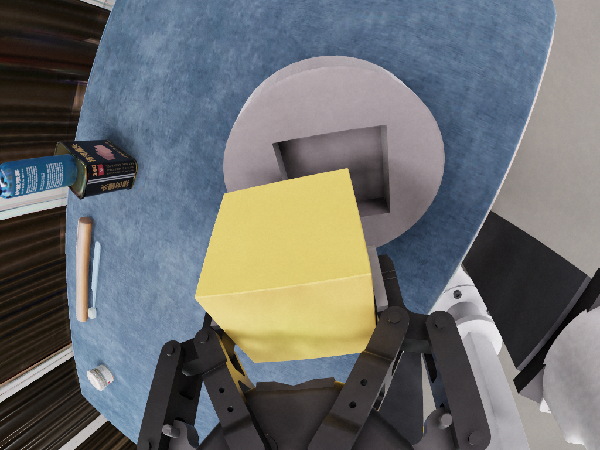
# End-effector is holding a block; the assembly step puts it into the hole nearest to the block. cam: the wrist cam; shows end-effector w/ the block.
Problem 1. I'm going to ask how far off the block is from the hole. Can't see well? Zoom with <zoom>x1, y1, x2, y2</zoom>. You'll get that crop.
<zoom>180, 80, 480, 380</zoom>
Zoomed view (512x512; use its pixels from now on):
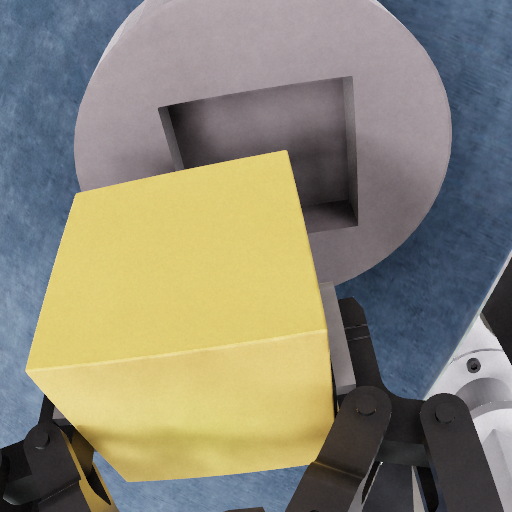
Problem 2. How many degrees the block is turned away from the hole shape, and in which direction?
2° counterclockwise
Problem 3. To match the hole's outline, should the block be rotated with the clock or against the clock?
with
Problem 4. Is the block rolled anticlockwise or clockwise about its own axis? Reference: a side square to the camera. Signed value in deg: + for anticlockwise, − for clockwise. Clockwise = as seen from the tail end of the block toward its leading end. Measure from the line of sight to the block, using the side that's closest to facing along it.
14
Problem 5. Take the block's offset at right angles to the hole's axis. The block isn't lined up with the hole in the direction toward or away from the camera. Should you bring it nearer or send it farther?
Nearer
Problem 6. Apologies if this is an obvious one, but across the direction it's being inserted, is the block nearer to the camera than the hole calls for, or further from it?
further
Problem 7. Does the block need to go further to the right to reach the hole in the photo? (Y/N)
Y
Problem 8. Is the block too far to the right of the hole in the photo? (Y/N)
N
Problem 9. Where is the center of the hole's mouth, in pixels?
(268,171)
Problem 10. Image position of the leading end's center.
(203,250)
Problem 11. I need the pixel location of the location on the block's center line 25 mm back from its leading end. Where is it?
(203,303)
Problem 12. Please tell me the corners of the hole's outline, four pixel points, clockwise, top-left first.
(157,107), (352,75), (358,225), (198,249)
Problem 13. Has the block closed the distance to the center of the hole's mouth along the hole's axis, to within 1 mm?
no
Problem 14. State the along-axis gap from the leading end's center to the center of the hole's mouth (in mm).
31.4
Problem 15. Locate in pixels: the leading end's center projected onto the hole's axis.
(276,222)
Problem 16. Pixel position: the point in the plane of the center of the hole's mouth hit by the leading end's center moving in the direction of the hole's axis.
(203,196)
